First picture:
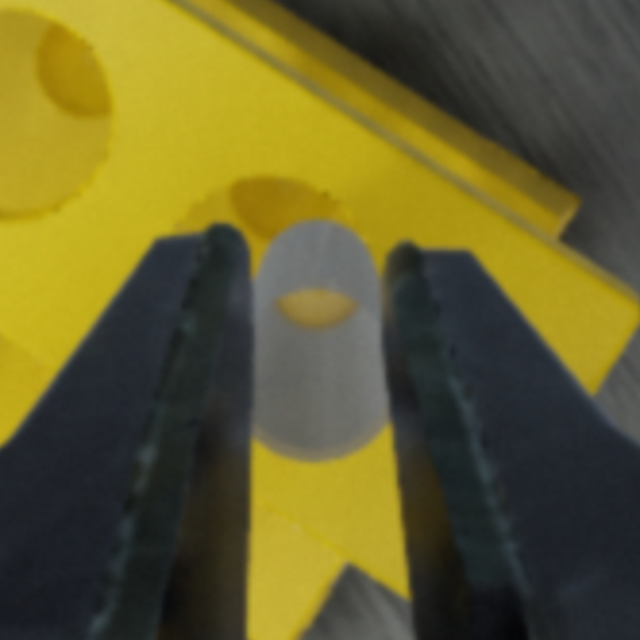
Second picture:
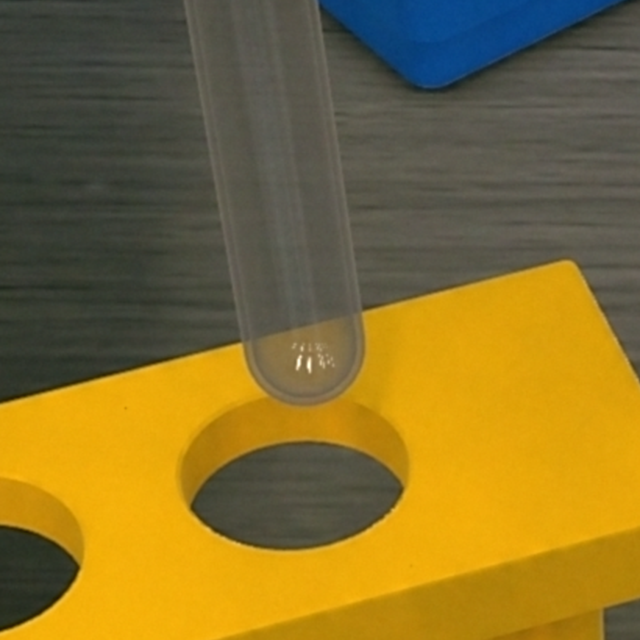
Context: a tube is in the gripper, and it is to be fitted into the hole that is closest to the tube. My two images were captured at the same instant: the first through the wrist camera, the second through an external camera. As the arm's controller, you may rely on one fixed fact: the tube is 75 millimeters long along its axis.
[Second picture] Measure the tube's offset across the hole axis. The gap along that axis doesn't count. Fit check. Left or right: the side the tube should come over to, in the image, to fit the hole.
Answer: Left
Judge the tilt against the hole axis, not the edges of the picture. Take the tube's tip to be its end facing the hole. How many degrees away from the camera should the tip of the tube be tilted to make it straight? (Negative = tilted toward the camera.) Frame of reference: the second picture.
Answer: 3°
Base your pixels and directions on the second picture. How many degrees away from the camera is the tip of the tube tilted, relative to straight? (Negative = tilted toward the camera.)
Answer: -3°
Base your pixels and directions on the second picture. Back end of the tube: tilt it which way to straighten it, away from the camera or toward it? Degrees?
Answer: Toward the camera, 3°
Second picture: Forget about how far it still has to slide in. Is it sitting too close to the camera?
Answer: No
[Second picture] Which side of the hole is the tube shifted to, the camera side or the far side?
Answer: The far side, 5.1 mm.
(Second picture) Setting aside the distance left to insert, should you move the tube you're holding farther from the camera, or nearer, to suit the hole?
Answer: Nearer
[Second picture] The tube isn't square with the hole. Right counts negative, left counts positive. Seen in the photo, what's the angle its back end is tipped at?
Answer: 3°
